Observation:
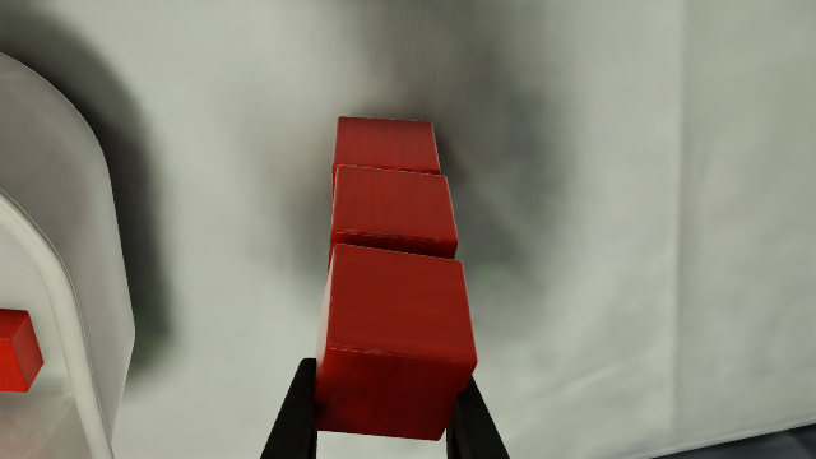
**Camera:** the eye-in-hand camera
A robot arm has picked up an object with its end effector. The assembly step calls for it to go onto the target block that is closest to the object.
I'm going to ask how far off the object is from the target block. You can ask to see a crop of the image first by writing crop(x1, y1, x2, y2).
crop(240, 169, 530, 459)
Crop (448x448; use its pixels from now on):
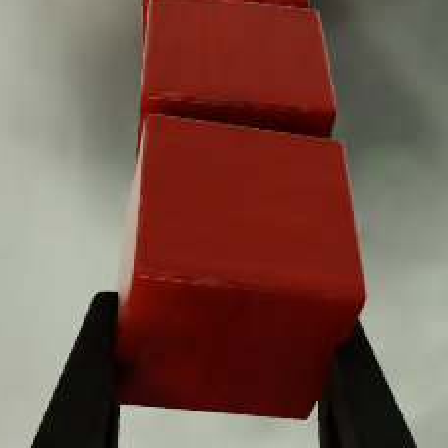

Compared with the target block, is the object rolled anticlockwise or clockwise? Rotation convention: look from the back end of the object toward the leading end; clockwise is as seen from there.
Clockwise

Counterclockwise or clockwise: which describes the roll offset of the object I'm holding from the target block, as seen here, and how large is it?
Clockwise, 4°.

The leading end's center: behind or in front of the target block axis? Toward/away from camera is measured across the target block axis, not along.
Behind

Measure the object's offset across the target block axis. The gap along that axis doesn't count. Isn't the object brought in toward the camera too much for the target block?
No

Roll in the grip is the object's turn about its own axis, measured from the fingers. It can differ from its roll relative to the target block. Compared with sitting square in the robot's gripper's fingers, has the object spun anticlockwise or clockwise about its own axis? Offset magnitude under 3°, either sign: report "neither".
Clockwise

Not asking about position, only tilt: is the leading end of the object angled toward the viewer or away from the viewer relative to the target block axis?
Toward

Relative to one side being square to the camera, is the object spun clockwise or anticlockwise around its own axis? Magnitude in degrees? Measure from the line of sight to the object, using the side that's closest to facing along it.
Clockwise, 12°
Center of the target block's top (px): [228, 175]
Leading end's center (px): [227, 193]
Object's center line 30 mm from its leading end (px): [229, 349]
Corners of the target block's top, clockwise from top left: [140, 91], [340, 109], [304, 248], [127, 236]
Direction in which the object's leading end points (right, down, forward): [-0.04, -0.65, 0.76]
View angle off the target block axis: 42°
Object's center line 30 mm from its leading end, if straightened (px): [231, 341]
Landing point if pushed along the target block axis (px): [227, 182]
